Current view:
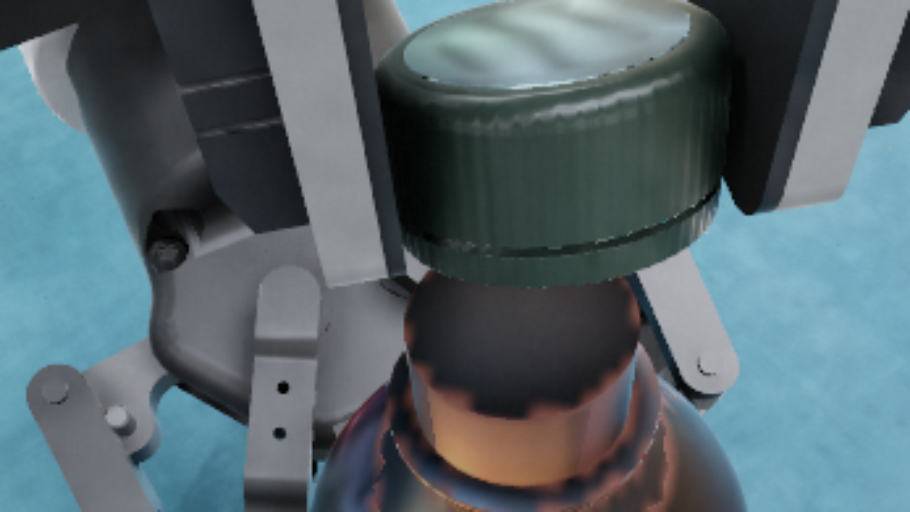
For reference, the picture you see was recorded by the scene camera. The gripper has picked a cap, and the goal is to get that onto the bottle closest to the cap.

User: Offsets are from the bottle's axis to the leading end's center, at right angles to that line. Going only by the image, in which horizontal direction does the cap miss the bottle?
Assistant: Rightward
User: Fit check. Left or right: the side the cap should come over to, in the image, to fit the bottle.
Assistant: Left
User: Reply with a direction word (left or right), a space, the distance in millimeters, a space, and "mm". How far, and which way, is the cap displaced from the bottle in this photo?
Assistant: right 3.2 mm
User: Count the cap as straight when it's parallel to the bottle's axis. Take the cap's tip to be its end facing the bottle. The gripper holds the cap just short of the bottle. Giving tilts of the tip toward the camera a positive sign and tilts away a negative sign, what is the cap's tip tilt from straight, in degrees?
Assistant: +20°
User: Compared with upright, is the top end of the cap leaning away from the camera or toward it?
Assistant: away
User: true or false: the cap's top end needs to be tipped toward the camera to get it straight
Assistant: true
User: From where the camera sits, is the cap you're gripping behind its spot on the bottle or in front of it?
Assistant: In front
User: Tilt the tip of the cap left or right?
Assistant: Left
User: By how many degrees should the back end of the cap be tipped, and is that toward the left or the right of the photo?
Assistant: 3°, toward the right.
